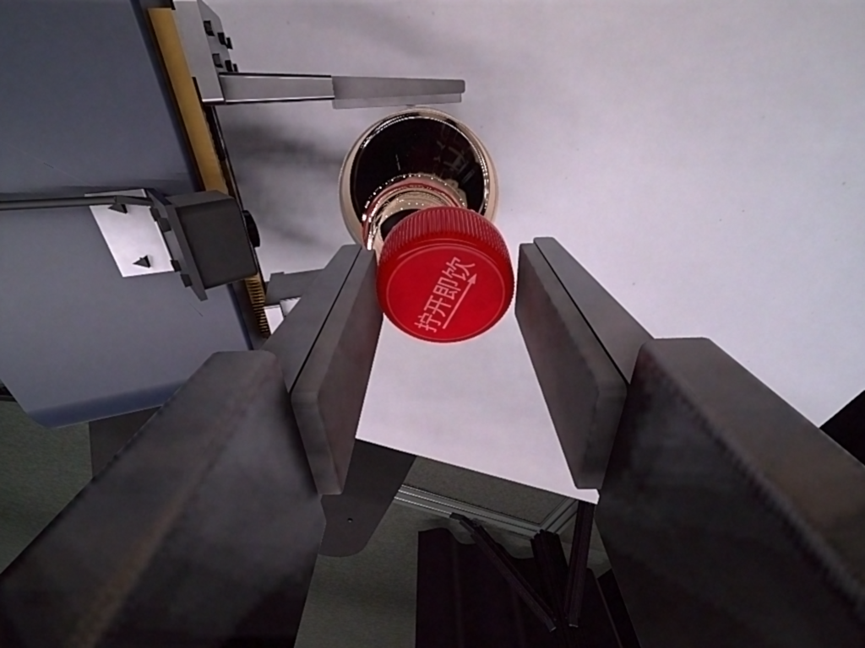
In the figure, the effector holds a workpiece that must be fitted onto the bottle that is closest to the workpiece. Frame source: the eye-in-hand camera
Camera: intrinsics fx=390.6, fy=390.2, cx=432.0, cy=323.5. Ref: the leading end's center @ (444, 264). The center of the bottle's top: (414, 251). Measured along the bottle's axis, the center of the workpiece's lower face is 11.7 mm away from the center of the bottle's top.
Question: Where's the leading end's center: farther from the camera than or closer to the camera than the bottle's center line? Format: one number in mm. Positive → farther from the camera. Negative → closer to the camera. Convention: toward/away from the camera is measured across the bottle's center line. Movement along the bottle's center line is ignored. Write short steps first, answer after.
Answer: Leading end at (444, 264), bottle at (414, 251)
Gap along the axis ≈ 11.7 mm
Pushed straight on, it lands at (442, 248)
Its miss has a component of 3.1 px closer to the camera
Scale that way ≈ 3.69 px/mm
Offset = 3.1 / 3.69 = 0.8 mm
So: -0.8
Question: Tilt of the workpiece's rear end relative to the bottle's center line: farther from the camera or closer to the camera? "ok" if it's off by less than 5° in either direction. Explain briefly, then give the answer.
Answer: If it were straight, the workpiece would be seen about 21° from end-on
It's seen about 33° from end-on
Its rear end leans 33 - 21 = 12° farther from the camera, so its leading end points closer to the camera
So: Farther
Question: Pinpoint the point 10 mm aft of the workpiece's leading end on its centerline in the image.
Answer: (445, 290)
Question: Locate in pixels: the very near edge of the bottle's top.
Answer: (413, 201)
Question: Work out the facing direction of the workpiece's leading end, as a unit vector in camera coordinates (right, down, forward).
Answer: [0.00, -0.67, 0.75]
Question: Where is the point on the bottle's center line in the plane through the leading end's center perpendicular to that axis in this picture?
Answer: (412, 268)
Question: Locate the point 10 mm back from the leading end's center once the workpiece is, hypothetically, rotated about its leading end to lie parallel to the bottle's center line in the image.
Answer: (445, 282)
